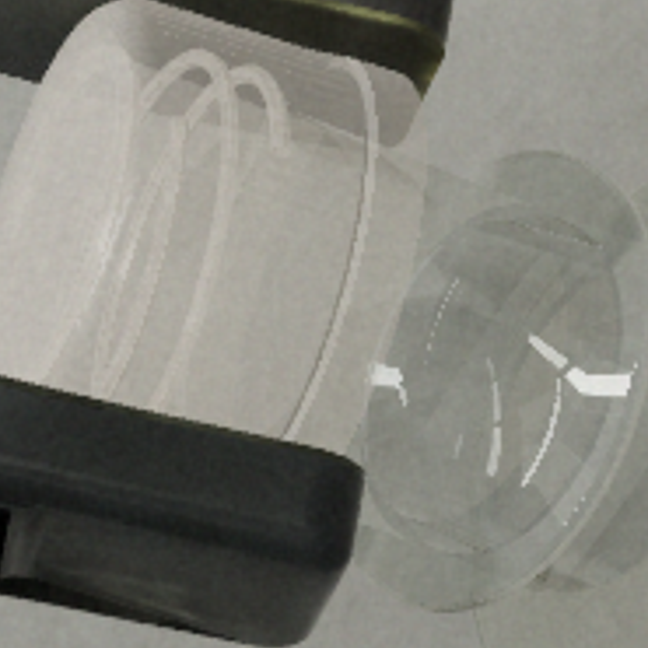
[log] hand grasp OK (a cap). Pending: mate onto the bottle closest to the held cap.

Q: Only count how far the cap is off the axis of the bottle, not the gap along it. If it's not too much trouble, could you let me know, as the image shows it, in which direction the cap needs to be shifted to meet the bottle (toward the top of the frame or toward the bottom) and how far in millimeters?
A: Toward the bottom of the frame, 1.0 mm
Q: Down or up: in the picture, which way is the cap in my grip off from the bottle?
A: up
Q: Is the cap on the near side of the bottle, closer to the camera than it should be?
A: No
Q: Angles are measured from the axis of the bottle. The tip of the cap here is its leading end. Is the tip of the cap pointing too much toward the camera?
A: Yes
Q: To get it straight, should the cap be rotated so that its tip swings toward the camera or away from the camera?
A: Away from the camera
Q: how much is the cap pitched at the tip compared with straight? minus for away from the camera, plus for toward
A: +17.0°
